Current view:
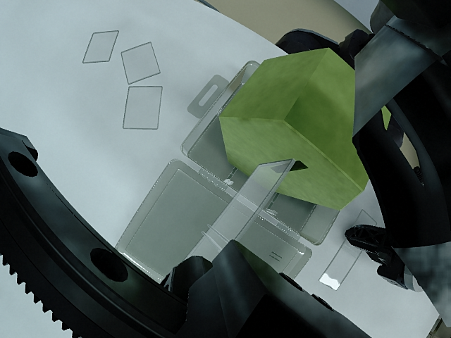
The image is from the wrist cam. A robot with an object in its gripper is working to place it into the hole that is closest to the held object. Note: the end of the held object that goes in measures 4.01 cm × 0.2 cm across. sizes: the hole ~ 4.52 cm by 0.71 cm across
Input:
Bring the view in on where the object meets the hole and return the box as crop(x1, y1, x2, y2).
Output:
crop(140, 120, 340, 320)
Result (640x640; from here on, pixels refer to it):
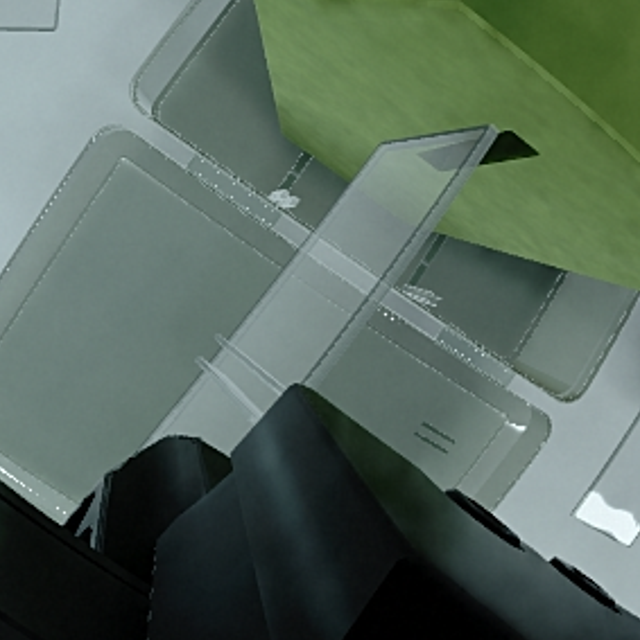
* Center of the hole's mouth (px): (469, 154)
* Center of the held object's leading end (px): (432, 137)
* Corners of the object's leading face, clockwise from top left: (379, 141), (492, 123), (500, 131), (386, 148)
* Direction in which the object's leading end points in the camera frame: [0.61, -0.76, 0.23]
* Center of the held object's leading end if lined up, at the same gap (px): (460, 168)
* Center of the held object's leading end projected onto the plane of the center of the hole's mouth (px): (441, 122)
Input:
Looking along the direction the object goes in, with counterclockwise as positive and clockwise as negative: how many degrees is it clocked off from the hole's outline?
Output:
-8°
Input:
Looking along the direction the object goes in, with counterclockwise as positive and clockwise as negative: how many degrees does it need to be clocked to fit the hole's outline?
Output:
8°
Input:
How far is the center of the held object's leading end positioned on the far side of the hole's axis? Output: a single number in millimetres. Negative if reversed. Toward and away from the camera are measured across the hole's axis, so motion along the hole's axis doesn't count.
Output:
-7.0
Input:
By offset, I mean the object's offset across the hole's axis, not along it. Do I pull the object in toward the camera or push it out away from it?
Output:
Push it out away from the camera, 7.0 mm.
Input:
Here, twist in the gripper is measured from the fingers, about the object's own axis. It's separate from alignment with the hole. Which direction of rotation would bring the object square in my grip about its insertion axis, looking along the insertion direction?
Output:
Counterclockwise
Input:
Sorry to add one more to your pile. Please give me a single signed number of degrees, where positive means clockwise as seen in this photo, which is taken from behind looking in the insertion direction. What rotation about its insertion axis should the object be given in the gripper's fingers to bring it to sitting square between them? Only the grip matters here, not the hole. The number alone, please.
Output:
-8
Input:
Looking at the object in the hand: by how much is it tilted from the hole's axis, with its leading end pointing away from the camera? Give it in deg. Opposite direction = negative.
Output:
6
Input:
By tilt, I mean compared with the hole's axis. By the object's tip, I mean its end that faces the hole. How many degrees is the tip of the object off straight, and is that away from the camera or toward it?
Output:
6°, away from the camera
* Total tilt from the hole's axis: 6 degrees
